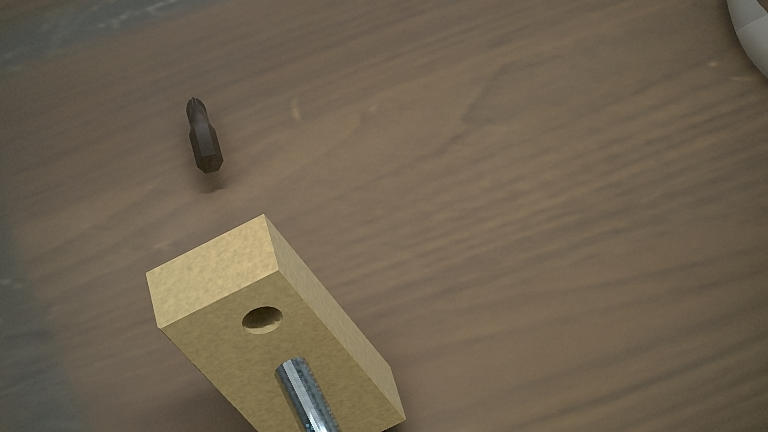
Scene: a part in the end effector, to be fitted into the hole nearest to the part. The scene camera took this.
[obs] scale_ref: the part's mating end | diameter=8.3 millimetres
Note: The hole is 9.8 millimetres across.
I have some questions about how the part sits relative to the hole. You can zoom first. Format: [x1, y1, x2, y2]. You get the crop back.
[150, 212, 370, 432]
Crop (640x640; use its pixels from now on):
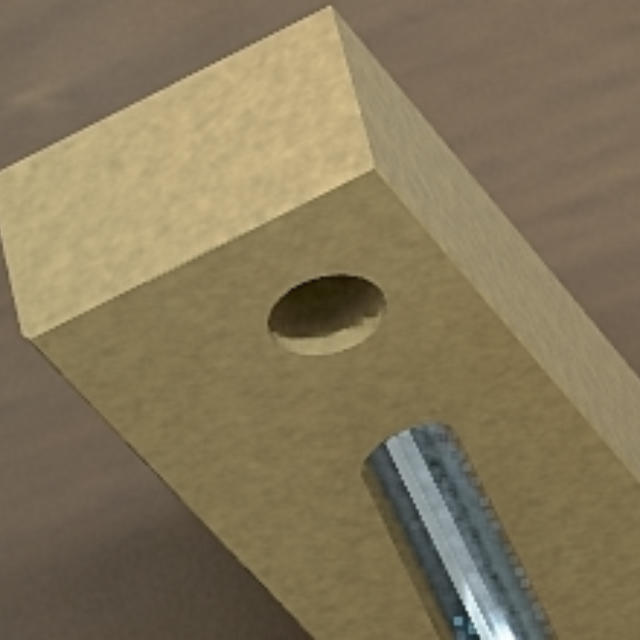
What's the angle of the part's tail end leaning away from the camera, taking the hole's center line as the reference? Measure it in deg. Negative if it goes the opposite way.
10
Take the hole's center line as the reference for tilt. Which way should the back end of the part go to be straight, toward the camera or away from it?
Toward the camera, by 10°.
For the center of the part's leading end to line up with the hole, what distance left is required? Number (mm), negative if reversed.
3.5
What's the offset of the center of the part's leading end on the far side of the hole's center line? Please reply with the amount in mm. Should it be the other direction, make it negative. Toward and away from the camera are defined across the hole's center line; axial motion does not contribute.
-1.7
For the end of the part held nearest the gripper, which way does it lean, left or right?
right
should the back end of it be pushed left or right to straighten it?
left
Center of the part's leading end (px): x=408, y=453
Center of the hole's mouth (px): x=327, y=315
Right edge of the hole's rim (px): x=385, y=299
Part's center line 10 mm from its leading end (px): x=458, y=555
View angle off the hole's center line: 51 degrees
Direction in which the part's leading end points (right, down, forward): [-0.41, -0.76, 0.50]
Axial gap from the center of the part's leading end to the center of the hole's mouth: 17.2 mm
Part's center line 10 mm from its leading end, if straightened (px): x=435, y=550
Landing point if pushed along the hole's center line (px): x=365, y=291
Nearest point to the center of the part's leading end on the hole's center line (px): x=369, y=477
